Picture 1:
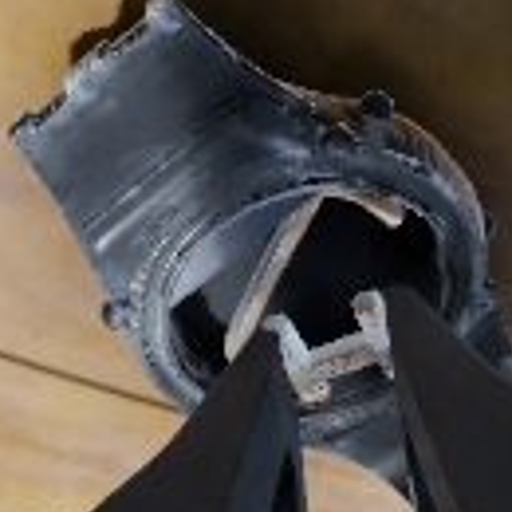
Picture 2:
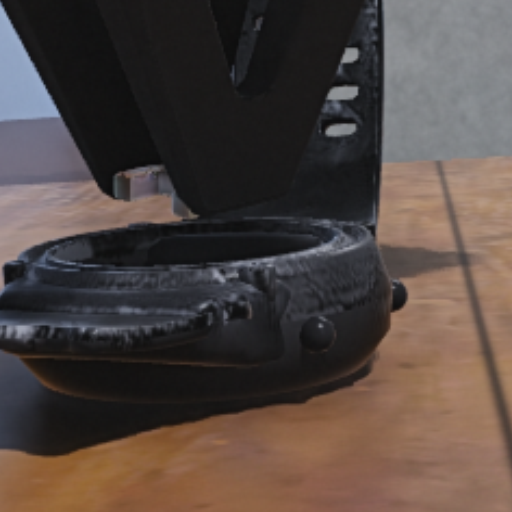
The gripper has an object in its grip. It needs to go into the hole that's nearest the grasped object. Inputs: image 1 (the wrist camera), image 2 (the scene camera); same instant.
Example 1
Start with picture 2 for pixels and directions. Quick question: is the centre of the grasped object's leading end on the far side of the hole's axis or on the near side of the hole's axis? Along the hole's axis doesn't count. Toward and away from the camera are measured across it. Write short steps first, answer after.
Picture 2: leading end at (183, 201), hole at (192, 242)
Picture 1: leading end at (338, 338), hole at (315, 313)
Let g be the gap along the axis, d the offset away from picture 2's camera, and s the offset to the right in picture 2
s ≈ -0.8 mm
In picture 2 it looks 5.4 mm out along the axis: 0.99 g + 0.14 d = 5.4
In picture 1 it looks 1.7 mm across the axis (right is positive): 0.78 d - 0.63 s = 1.7
Solving: g = 5.2 mm, d = 1.5 mm
Final answer: Far side
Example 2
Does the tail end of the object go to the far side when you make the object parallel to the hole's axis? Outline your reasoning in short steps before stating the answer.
If it were straight, the object would be seen about 83° from end-on
It's seen about 75° from end-on
Its tail end leans 83 - 75 = 8° to the near side, so its leading end points to the far side
Final answer: Yes
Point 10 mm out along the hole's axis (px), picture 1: (334, 368)
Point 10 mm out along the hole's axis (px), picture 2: (187, 165)
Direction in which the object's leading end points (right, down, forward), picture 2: [0.01, 0.97, 0.24]
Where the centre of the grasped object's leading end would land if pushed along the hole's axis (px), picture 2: (186, 241)
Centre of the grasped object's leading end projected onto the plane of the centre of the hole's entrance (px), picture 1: (328, 310)
